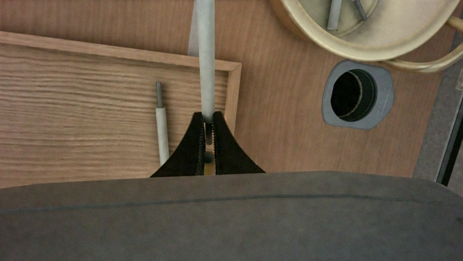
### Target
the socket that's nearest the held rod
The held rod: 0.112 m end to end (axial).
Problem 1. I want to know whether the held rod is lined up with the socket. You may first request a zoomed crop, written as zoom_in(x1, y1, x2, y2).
zoom_in(160, 110, 260, 210)
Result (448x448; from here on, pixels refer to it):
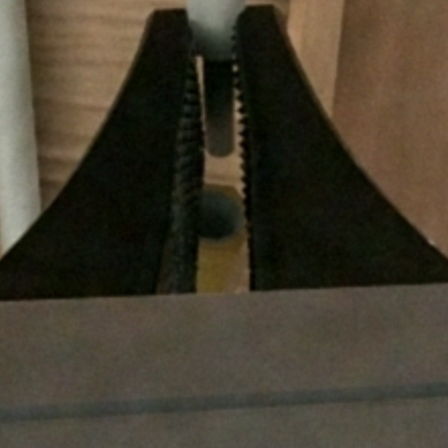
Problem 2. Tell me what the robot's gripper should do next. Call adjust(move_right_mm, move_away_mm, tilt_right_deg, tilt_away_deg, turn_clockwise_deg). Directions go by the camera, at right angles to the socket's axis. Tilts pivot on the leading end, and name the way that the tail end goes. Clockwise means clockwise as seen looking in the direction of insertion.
adjust(1.7, 4.9, 12, 3, 0)
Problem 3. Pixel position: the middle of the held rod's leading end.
(220, 148)
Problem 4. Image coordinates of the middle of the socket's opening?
(210, 215)
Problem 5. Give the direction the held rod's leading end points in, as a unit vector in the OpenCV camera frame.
[-0.04, 0.71, 0.70]
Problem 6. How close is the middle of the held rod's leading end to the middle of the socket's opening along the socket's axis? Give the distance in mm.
21.4 mm
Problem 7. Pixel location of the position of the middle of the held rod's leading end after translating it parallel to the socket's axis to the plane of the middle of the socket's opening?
(194, 234)
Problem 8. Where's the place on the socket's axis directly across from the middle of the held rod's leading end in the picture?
(236, 130)
